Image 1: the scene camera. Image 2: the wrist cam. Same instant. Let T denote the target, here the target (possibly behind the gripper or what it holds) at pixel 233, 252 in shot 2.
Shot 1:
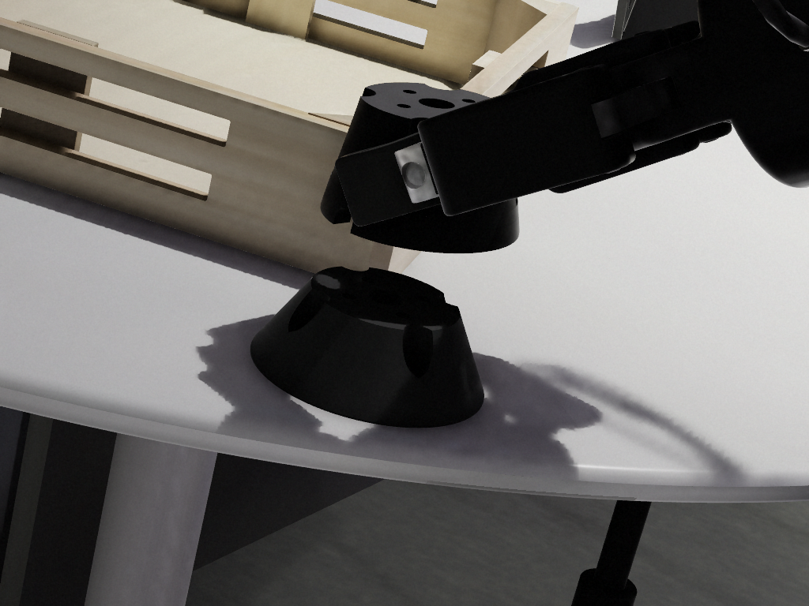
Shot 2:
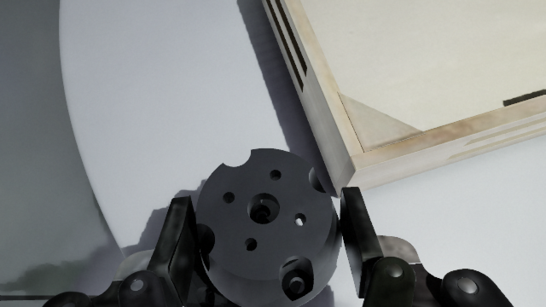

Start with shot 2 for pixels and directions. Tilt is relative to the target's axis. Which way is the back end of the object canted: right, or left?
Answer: It's canted left.

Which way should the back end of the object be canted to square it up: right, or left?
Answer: It should be canted right.

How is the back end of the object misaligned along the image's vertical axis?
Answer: Tilted up

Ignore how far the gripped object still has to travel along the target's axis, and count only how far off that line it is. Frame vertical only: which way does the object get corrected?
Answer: Toward the bottom

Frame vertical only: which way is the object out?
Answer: Toward the top

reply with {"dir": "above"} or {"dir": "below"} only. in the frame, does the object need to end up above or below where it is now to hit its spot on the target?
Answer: {"dir": "below"}

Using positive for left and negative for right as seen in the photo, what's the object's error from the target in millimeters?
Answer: -19.1 mm

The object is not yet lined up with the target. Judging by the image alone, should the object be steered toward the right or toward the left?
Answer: Toward the left
